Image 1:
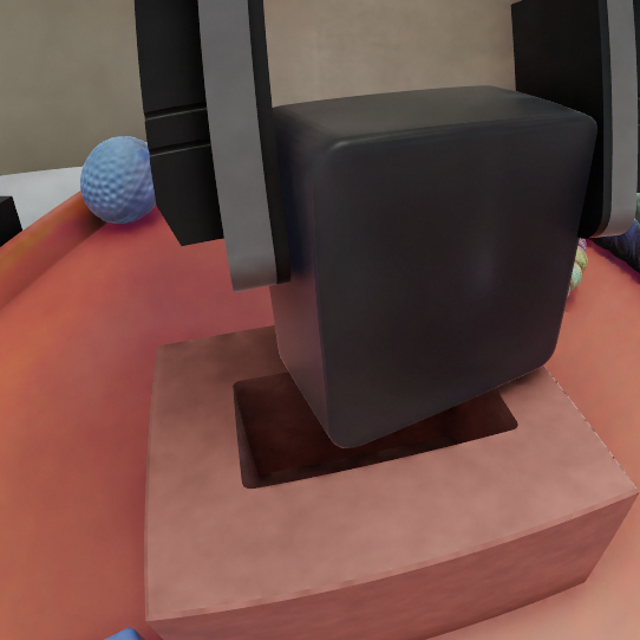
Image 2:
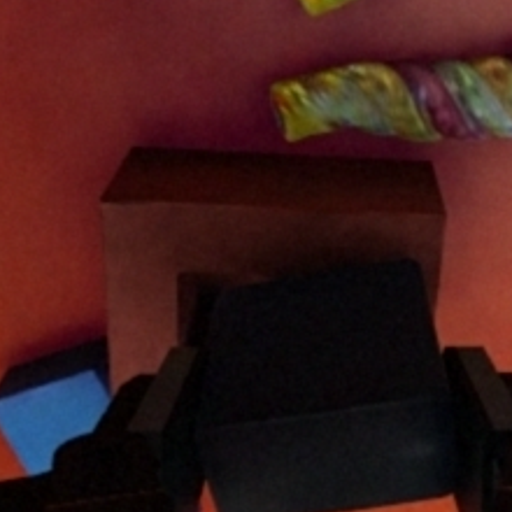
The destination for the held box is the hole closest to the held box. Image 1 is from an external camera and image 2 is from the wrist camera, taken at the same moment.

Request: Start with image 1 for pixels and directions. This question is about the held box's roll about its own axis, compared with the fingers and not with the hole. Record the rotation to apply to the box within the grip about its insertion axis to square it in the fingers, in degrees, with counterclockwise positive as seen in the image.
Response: -11°

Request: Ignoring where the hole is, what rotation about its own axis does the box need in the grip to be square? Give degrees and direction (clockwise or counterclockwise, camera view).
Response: 11° clockwise

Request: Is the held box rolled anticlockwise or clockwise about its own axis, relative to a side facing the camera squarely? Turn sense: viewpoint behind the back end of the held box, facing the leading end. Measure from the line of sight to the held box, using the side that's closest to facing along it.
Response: anticlockwise

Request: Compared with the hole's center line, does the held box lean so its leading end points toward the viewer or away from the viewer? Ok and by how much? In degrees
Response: 0 degrees

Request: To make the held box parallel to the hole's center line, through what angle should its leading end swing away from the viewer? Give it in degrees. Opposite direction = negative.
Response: 0

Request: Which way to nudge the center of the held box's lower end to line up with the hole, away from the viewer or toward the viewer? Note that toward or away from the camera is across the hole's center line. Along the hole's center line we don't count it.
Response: toward

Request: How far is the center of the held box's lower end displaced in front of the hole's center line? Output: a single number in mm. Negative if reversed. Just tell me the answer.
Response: -7

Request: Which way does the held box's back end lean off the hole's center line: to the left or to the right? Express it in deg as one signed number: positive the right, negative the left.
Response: 1

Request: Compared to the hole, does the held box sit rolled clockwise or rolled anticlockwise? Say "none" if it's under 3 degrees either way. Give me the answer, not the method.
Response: anticlockwise

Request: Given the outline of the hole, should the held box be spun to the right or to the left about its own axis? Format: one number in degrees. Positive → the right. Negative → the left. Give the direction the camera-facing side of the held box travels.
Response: -13
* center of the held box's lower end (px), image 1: (419, 366)
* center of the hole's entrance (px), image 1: (368, 406)
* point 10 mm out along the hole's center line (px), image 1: (367, 357)
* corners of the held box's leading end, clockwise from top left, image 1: (283, 365), (474, 301), (551, 366), (341, 457)
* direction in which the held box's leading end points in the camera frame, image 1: [-0.02, 0.79, 0.61]
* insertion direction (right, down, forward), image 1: [0.00, 0.80, 0.60]
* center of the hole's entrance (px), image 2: (279, 325)
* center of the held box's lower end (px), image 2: (327, 316)
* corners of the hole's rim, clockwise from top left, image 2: (176, 271), (384, 280), (376, 375), (178, 367)
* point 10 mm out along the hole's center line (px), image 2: (276, 353)
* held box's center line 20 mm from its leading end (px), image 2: (327, 376)
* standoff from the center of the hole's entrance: 2 mm
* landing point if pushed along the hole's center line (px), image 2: (327, 310)
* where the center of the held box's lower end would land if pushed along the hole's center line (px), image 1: (419, 377)
